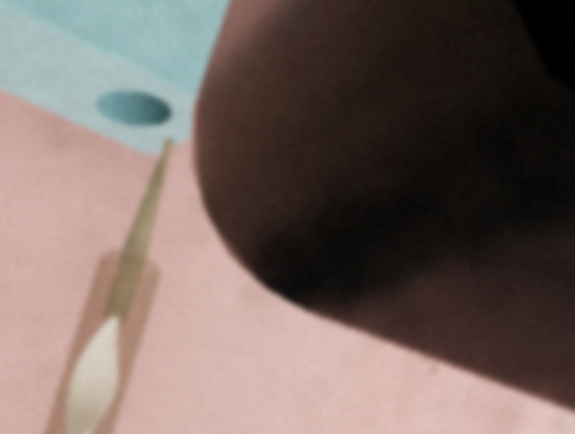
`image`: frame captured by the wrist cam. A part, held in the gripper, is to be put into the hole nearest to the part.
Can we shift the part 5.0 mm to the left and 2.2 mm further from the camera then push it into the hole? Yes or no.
No. Tilt the part's back end 7° to the right and 4° further from the camera, pivoting on its leading end. Then make that move, and push it straight in.
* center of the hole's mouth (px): (133, 109)
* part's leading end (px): (170, 139)
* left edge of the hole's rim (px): (95, 103)
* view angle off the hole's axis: 64°
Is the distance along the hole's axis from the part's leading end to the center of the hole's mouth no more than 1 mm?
no
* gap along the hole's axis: 4.2 mm
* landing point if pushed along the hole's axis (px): (175, 106)
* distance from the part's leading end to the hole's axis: 5.4 mm
